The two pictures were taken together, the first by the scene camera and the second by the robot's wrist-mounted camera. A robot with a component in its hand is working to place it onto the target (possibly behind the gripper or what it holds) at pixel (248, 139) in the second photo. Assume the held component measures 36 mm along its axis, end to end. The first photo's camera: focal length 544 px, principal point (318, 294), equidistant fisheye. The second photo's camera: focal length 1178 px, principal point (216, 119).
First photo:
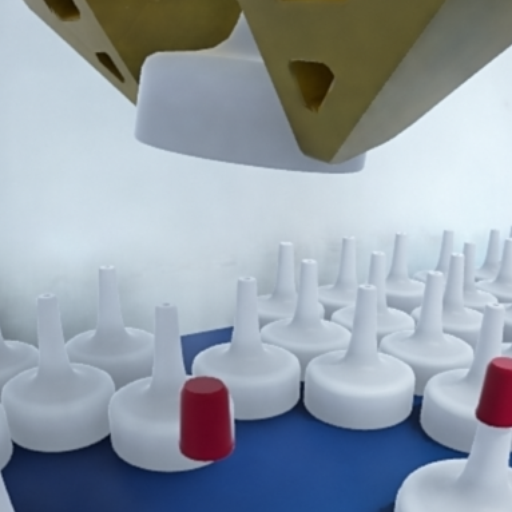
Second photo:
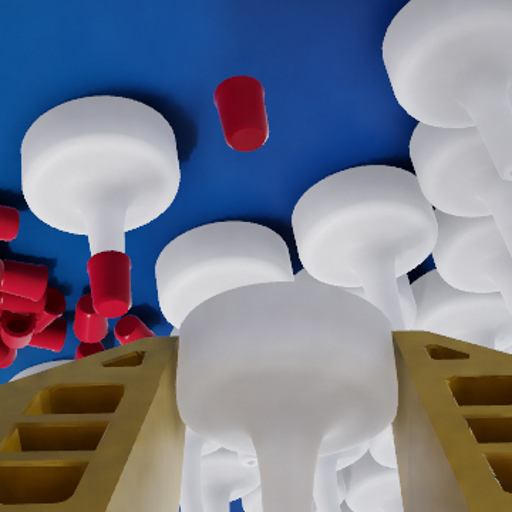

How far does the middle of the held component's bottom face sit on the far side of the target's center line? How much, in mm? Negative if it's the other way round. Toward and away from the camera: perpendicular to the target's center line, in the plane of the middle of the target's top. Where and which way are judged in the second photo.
8

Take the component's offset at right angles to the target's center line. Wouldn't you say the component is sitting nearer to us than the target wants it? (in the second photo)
No

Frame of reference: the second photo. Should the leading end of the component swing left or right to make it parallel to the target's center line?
Left

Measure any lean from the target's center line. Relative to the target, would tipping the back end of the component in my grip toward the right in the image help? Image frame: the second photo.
Yes

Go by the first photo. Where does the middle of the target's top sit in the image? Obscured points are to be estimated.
(203, 384)

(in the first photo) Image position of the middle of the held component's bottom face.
(249, 147)

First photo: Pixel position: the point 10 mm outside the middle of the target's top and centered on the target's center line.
(202, 317)

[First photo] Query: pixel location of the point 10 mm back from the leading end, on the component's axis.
(261, 76)

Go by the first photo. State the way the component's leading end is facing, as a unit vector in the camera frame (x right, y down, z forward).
[-0.18, 0.92, 0.36]

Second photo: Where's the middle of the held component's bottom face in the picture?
(286, 341)

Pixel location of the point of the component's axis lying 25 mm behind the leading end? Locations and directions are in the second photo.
(287, 506)

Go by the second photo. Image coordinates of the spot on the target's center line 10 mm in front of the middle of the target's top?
(257, 187)

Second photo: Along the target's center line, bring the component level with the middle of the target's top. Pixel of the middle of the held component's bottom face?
(252, 171)

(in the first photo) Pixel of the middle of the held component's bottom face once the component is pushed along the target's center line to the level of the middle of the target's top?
(245, 369)
